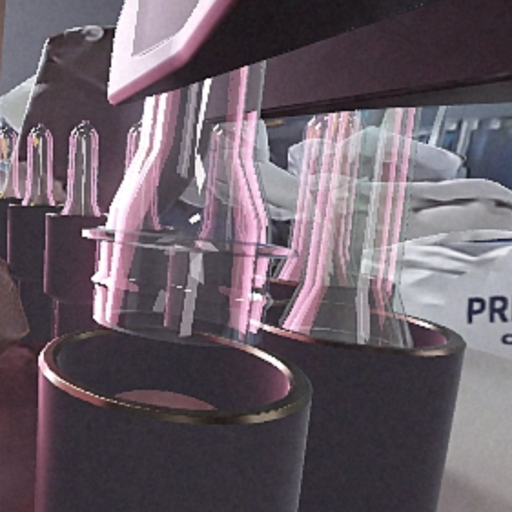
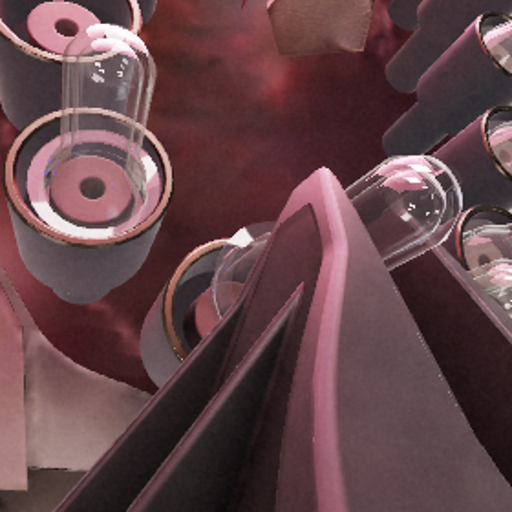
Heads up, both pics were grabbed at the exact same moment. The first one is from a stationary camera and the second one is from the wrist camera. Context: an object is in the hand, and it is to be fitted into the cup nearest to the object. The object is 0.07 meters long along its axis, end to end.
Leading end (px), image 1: (174, 326)
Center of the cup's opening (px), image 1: (168, 359)
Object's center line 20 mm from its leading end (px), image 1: (189, 196)
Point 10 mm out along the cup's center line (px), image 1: (172, 294)
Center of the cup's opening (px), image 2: (241, 308)
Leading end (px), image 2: (257, 299)
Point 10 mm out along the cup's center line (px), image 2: (253, 299)
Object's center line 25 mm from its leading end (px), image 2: (304, 269)
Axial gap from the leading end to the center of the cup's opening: 0.44 cm
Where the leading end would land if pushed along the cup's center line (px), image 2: (251, 303)
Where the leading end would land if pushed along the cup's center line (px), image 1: (172, 353)
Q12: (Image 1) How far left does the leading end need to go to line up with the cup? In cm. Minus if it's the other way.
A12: 0.05
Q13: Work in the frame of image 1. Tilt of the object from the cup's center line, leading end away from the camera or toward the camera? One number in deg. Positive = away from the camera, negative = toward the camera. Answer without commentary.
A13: -5
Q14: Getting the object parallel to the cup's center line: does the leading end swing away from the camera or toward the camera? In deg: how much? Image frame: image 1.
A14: 5° away
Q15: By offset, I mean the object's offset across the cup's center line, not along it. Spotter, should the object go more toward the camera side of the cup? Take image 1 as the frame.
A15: Yes
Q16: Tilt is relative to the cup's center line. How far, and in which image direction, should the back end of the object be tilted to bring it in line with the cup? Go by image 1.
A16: 2° to the left
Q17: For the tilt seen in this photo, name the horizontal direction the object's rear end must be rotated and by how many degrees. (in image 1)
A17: Left, 2°
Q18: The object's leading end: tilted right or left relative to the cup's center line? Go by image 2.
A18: Left
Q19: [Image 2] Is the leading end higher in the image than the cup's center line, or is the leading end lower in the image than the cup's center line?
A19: Higher
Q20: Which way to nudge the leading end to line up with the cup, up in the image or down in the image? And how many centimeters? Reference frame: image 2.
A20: 0.16 cm down
